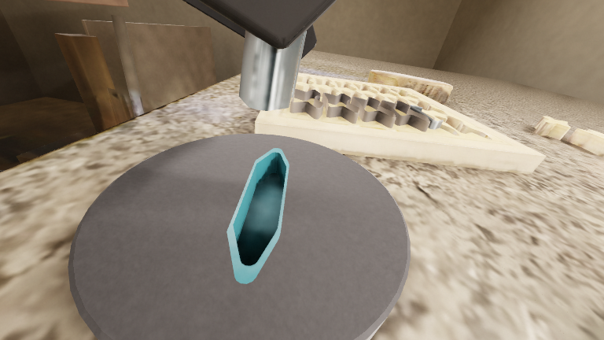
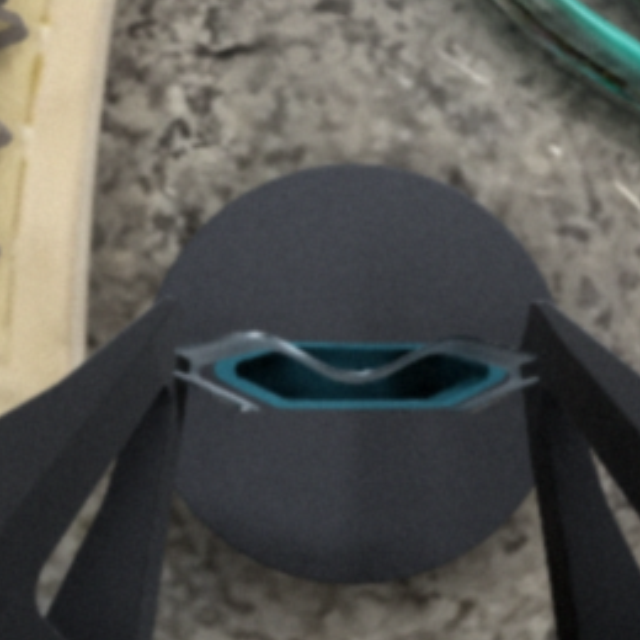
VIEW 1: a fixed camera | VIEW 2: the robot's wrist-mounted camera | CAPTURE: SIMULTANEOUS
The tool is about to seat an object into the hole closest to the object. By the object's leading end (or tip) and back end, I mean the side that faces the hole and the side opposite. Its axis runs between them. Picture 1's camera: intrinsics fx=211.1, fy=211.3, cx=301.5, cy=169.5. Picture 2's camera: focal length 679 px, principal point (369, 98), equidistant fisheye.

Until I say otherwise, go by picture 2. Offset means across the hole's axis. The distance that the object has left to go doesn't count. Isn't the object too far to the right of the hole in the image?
No
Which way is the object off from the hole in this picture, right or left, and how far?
Left, 8.5 mm
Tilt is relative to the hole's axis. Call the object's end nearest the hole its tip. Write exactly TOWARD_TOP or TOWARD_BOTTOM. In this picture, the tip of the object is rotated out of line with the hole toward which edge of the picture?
TOWARD_BOTTOM
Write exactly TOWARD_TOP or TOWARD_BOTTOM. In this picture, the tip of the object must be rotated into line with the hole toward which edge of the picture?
TOWARD_TOP
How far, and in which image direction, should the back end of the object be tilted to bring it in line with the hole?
9.2° to the right
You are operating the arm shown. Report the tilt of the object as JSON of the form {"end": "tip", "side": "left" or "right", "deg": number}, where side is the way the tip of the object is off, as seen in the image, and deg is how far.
{"end": "tip", "side": "right", "deg": 9.2}
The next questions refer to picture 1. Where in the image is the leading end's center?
(272, 96)
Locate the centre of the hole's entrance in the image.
(265, 190)
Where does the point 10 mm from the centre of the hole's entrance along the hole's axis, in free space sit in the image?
(266, 168)
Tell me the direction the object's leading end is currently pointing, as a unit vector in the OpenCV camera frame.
[-0.22, 0.89, 0.39]
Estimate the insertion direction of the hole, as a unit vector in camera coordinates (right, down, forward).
[-0.13, 0.83, 0.54]
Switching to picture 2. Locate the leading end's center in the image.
(354, 381)
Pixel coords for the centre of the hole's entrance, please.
(366, 376)
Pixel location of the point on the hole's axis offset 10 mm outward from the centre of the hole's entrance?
(374, 377)
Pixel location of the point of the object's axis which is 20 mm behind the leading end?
(355, 375)
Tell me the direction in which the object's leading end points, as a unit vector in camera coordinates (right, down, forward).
[-0.03, 0.45, 0.89]
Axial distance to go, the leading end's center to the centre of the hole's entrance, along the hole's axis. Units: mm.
32.9 mm
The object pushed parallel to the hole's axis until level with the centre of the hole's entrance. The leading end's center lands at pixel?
(330, 375)
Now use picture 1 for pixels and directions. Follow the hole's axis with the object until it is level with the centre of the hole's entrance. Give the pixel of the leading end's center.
(268, 177)
